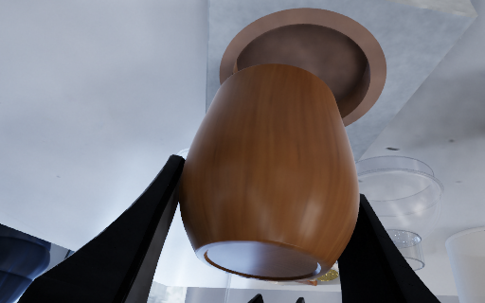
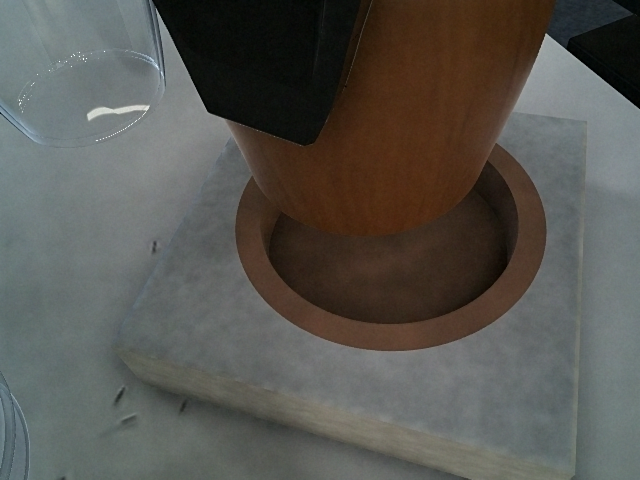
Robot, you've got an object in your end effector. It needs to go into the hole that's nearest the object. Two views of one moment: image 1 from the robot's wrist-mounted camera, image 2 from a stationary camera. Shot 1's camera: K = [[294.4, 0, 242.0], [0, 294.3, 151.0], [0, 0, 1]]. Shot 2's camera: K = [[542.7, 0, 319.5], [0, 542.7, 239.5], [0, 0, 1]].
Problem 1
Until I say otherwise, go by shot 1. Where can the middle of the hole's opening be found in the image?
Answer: (298, 86)

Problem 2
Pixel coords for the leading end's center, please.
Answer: (273, 112)

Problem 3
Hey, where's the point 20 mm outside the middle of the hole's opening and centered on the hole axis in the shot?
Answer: (296, 113)

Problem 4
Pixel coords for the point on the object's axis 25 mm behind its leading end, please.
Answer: (270, 149)

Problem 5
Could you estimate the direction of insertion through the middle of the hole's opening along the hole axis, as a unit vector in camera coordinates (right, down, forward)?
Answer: [0.15, -0.81, 0.57]

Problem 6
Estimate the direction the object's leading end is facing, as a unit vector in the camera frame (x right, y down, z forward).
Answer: [0.12, -0.80, 0.59]

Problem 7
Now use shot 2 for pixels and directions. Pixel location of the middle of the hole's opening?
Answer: (386, 210)

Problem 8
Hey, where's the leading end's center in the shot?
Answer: (364, 143)

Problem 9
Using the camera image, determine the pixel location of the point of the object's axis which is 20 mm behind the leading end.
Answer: (364, 86)

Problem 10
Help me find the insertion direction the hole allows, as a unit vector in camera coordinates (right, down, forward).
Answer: [0.08, 0.60, 0.80]

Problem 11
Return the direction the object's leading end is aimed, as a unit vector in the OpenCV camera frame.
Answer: [0.07, 0.58, 0.81]

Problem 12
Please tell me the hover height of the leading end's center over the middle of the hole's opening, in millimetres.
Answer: 14.5

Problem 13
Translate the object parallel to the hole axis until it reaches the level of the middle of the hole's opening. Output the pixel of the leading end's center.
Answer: (365, 179)

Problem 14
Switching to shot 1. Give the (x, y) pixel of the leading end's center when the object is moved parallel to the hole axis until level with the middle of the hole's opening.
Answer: (275, 94)

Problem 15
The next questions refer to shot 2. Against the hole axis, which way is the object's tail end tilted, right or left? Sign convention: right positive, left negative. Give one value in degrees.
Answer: 1

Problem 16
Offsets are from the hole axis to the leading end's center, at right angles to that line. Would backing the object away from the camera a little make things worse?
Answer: Yes

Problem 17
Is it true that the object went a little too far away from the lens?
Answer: Yes

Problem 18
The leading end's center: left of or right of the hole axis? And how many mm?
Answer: 6.0 mm left

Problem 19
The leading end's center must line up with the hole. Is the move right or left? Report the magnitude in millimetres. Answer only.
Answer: 6.0 mm right

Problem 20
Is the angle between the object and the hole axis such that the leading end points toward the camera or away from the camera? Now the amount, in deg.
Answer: 2° away

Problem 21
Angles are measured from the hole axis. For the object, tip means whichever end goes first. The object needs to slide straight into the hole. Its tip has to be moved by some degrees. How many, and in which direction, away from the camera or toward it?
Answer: 2 degrees, toward the camera.
